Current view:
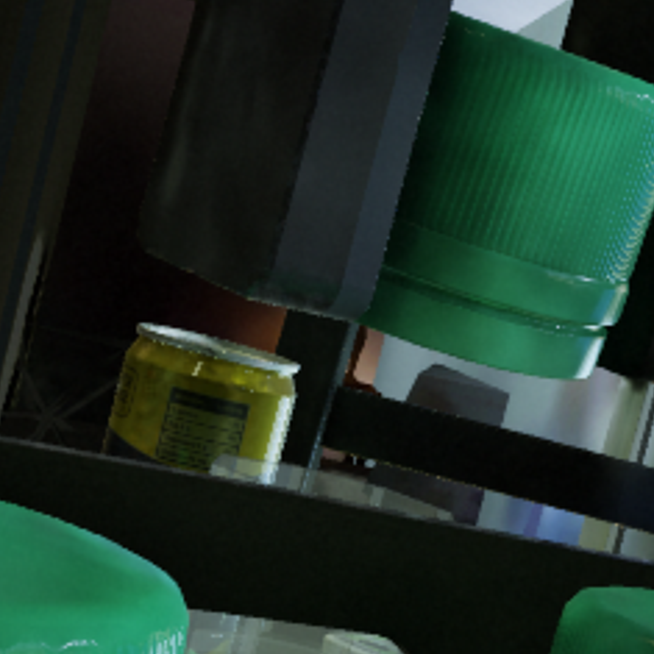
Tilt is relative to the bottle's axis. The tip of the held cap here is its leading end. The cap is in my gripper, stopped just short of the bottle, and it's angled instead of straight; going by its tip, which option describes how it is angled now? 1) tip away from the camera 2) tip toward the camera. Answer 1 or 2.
1

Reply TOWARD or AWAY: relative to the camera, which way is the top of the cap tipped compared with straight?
TOWARD

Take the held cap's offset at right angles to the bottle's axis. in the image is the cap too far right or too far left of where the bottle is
too far right

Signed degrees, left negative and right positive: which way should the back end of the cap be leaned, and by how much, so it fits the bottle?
-3°

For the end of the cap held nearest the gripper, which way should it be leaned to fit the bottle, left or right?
left

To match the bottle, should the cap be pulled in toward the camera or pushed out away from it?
Pushed out
